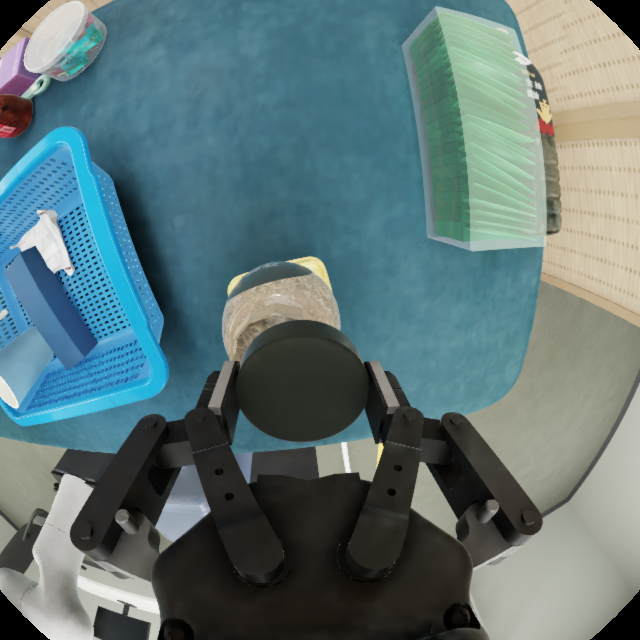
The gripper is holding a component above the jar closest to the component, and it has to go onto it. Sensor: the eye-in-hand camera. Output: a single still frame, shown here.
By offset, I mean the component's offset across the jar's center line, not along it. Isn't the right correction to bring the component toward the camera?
Yes

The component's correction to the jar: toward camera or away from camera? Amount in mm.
Toward camera, 1.8 mm.

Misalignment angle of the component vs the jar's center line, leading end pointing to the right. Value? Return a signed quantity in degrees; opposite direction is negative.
1
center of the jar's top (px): (279, 360)
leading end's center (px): (301, 374)
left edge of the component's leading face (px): (241, 374)
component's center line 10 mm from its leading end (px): (302, 385)
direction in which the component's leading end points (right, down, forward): [-0.08, -0.39, 0.92]
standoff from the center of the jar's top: 11.6 mm
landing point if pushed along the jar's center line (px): (300, 363)
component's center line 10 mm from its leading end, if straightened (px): (302, 385)
